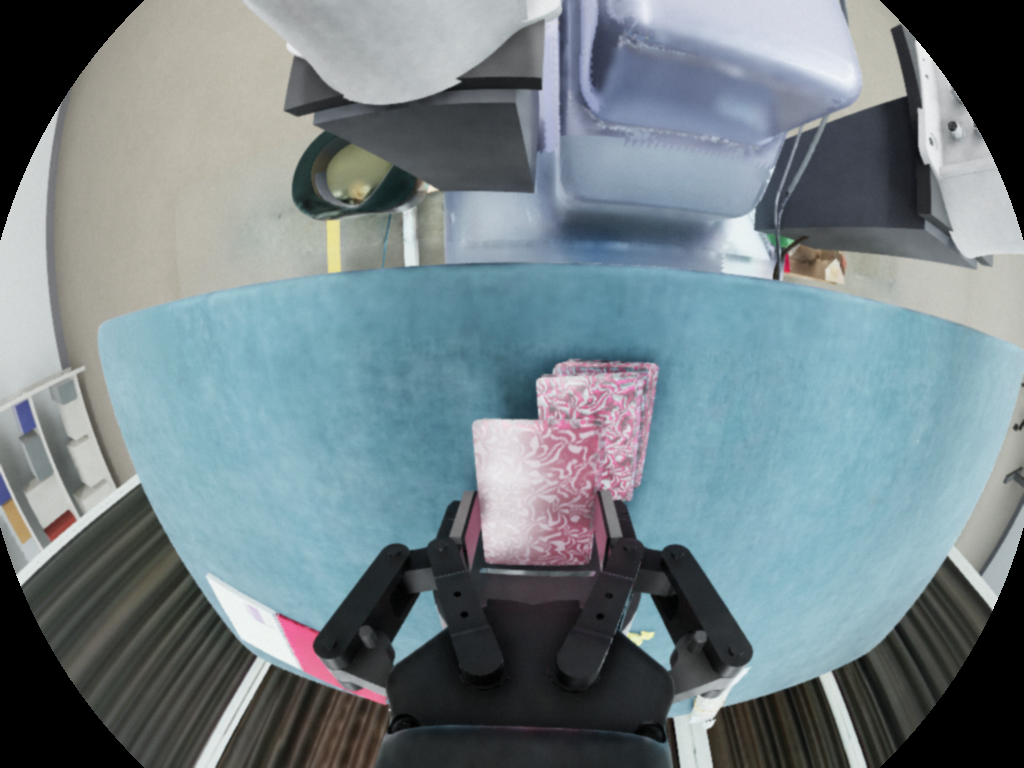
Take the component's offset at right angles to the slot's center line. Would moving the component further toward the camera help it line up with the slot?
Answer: Yes

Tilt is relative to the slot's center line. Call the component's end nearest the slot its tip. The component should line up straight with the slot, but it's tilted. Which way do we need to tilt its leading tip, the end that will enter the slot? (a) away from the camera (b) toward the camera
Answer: a

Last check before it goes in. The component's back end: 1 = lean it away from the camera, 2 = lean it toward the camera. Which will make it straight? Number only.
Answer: 2
